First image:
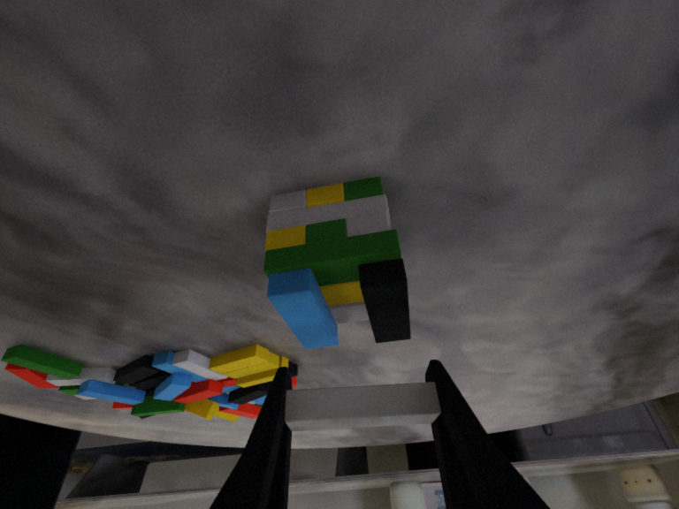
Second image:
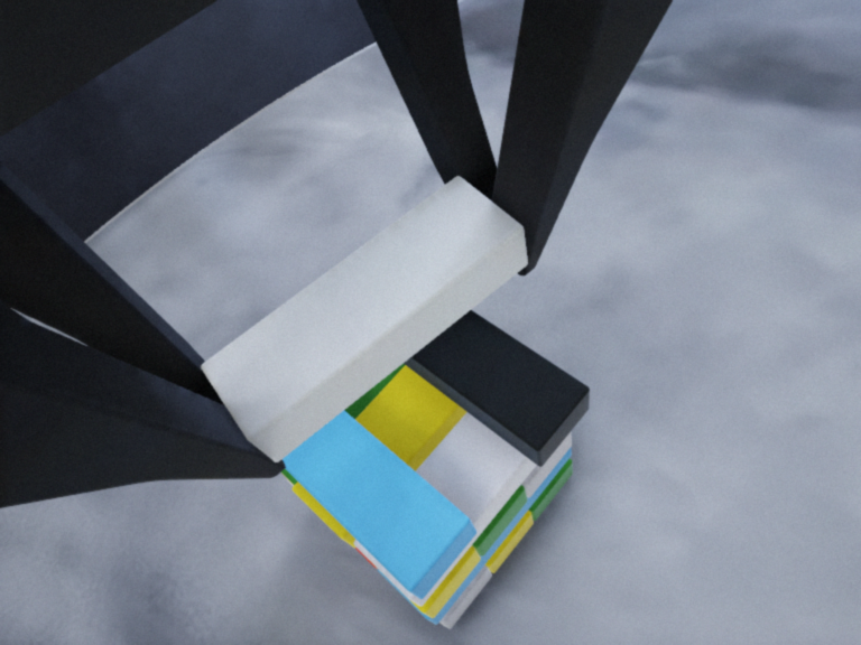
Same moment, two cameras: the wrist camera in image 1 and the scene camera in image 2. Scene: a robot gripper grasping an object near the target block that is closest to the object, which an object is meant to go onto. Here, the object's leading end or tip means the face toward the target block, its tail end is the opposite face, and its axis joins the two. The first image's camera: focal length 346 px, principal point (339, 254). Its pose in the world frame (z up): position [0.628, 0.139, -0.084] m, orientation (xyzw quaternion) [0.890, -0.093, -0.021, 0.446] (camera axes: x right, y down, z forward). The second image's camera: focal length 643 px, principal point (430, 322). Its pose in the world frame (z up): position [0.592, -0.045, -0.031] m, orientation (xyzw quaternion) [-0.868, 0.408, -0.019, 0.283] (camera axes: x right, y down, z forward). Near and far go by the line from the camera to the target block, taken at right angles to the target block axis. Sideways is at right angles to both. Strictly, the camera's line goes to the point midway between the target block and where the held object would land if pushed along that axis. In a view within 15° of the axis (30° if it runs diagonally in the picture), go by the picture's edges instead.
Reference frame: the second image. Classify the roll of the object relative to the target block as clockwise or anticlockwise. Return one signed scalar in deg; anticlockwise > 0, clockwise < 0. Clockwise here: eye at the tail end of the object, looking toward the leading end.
-9
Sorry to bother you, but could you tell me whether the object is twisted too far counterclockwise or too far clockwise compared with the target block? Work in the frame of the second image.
Clockwise
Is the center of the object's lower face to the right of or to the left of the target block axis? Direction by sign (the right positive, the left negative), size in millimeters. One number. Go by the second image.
4
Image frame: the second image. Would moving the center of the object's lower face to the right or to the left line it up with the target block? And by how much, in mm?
left, 4 mm
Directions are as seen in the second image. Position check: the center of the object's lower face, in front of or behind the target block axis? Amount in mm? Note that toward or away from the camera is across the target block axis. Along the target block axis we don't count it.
in front, 4 mm
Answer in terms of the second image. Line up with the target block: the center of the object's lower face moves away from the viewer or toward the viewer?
away
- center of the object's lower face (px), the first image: (360, 392)
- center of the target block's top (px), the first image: (344, 294)
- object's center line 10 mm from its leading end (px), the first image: (362, 422)
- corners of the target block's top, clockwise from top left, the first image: (319, 287), (363, 281), (368, 301), (328, 306)
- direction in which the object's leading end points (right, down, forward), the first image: [-0.05, -0.80, 0.60]
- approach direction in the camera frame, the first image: [-0.05, -0.80, 0.60]
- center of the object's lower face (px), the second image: (380, 328)
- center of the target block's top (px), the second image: (403, 413)
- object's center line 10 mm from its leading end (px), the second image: (362, 295)
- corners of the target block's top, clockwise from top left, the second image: (404, 363), (459, 405), (403, 468), (349, 421)
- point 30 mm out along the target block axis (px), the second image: (364, 348)
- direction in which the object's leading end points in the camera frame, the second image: [0.20, 0.51, 0.84]
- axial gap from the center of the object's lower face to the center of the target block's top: 38 mm
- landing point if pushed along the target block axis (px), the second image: (427, 417)
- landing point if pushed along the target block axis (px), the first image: (352, 299)
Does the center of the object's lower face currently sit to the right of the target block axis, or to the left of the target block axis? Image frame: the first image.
right
